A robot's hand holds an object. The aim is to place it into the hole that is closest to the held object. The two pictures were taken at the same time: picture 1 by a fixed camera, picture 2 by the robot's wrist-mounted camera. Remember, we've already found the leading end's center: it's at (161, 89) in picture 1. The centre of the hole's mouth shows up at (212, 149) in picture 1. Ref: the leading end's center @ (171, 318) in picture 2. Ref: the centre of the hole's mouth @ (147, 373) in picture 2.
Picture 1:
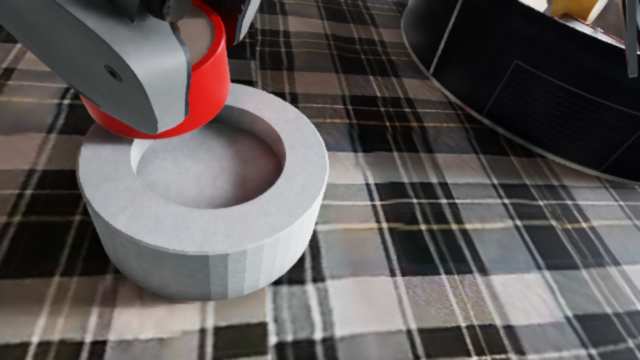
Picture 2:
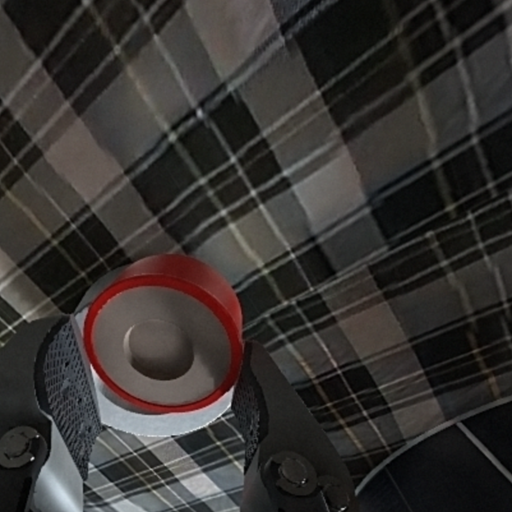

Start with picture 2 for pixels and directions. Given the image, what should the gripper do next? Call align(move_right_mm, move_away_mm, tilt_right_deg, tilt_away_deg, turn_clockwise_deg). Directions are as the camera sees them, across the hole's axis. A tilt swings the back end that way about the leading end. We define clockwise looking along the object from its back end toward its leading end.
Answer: align(-7.5, 32.6, 9, 0, 0)
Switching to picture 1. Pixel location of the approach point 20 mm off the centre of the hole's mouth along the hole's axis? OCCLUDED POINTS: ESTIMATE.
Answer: (210, 104)
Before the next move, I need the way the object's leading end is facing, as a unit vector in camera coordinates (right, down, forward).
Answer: [-0.08, 0.57, 0.82]
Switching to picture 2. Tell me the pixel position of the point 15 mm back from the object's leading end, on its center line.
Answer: (163, 337)
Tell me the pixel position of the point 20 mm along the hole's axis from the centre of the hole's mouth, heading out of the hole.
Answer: (142, 405)
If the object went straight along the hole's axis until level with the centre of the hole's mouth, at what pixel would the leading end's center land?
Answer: (171, 312)
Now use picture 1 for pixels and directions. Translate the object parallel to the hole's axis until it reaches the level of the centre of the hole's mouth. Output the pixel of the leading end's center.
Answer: (162, 99)
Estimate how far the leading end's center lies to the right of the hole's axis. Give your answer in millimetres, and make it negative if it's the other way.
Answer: -16
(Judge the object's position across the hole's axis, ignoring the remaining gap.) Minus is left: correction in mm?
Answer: 16 mm
